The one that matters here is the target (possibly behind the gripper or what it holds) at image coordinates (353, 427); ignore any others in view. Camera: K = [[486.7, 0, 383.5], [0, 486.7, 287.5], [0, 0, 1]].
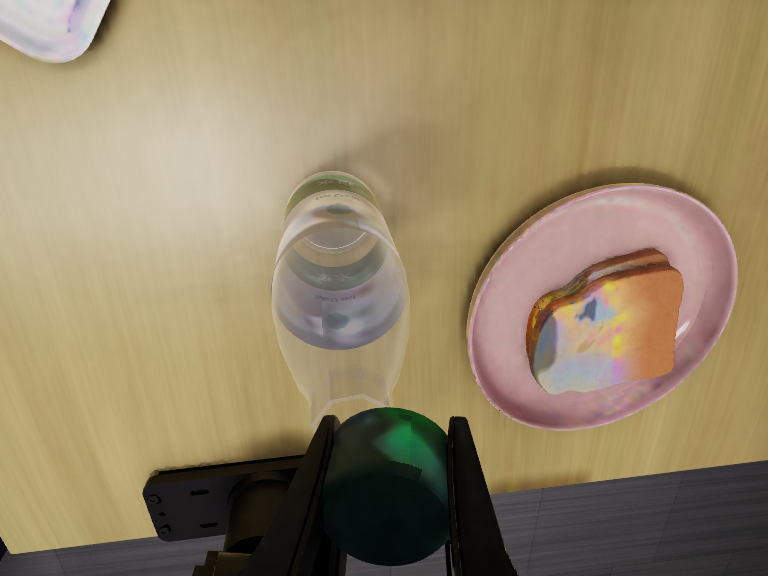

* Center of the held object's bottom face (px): (390, 459)
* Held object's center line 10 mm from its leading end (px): (388, 491)
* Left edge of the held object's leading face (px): (327, 461)
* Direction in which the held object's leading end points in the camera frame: [0.07, -0.39, 0.92]
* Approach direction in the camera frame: [-0.12, -0.43, 0.89]
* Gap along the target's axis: 22.0 mm
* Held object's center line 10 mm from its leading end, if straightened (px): (396, 492)
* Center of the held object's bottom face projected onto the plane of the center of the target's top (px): (380, 403)
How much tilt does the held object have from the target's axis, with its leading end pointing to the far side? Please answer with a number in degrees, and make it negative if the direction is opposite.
+4
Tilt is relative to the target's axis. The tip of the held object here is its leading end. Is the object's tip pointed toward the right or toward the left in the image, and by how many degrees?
Toward the right, 11°
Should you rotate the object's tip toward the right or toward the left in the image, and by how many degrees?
Toward the left, 11°
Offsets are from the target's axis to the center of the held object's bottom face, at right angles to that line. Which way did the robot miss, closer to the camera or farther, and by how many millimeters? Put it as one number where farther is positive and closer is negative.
-7.5 mm
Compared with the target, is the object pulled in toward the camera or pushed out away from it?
Pulled in
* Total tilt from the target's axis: 12°
